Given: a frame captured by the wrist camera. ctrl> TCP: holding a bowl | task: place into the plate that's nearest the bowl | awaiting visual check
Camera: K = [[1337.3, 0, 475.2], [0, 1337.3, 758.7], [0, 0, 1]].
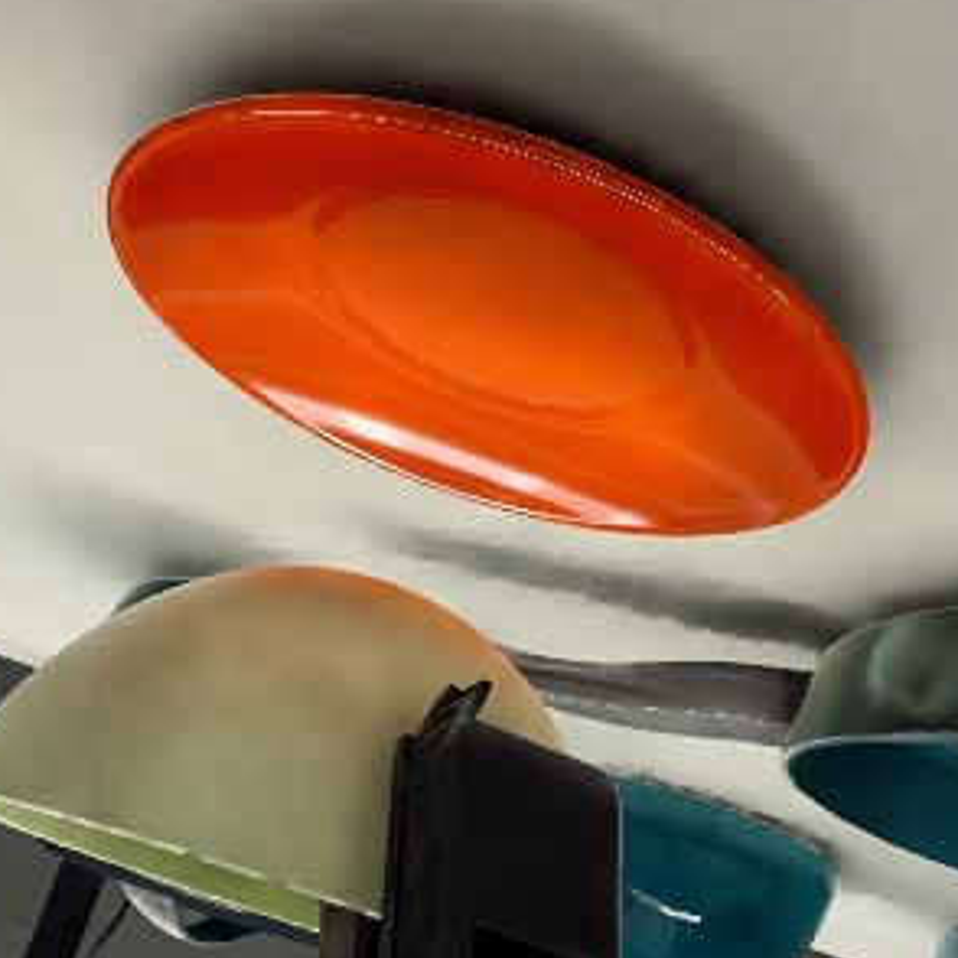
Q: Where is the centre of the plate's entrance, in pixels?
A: (492, 372)

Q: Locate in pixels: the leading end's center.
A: (385, 601)

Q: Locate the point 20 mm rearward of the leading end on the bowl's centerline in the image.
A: (335, 749)

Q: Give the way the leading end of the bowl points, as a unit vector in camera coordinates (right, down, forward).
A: [0.30, -0.93, 0.19]

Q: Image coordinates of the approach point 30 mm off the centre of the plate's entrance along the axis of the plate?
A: (417, 580)

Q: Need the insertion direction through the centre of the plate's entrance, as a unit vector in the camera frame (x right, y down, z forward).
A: [0.32, -0.93, 0.17]

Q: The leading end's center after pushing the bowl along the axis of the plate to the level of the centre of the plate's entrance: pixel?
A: (471, 363)

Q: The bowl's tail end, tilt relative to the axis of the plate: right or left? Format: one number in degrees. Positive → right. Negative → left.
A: 1

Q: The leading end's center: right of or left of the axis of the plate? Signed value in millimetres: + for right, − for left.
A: -2.9

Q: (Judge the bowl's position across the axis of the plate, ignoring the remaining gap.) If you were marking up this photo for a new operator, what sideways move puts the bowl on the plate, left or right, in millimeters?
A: Right, 2.9 mm

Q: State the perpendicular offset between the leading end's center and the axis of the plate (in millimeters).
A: 2.9
